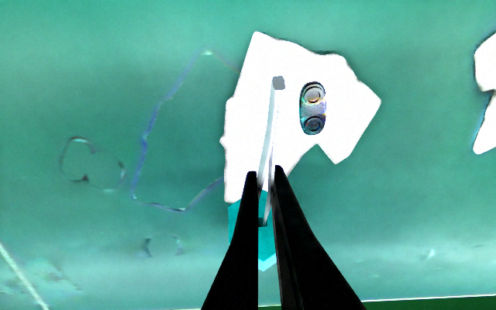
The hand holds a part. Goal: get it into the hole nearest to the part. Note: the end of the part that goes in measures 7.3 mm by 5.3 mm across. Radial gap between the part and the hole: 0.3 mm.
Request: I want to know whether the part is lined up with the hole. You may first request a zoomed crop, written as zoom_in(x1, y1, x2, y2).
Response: zoom_in(210, 190, 310, 290)
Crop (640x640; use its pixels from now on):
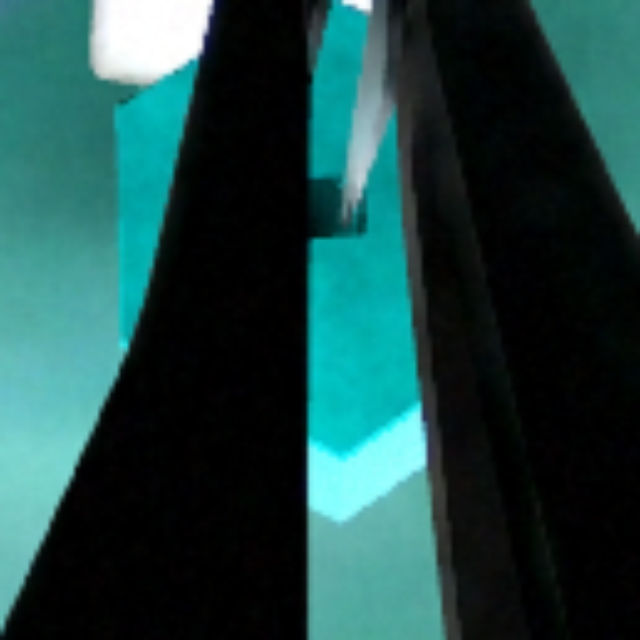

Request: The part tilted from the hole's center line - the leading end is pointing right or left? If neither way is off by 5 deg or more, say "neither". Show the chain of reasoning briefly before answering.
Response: Leading end at [316, 224]
50 mm back along its center line: [344, 20]
If it were straight, that would be at [310, 22]
The difference has a component of 34.6 px right
At about 15.32 px/mm, that's 34.6 / 15.32 = 2.3 mm
Its tail end leans asin(2.3 / 50) = 3° that way, so its leading end points left
Answer: neither

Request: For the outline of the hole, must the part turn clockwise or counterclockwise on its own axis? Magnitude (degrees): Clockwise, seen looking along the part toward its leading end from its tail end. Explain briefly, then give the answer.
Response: Across its leading end, its midline runs from [282, 226] to [349, 222]
Matched to the hole, that would run from [282, 226] to [349, 223]
So it's rolled about 0°
Answer: 0 deg

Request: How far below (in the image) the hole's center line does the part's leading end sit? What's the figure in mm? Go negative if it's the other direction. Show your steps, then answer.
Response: Leading end at [316, 224], hole at [324, 207]
Gap along the axis ≈ 12.5 mm
Pushed straight in, it lands at [317, 259]
Its miss has a component of 51.8 px down in the image
Scale that way ≈ 10.35 px/mm
Offset = 51.8 / 10.35 = 5.0 mm
Answer: 5.0
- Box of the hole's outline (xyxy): [281, 174, 368, 240]
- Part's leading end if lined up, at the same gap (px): [324, 169]
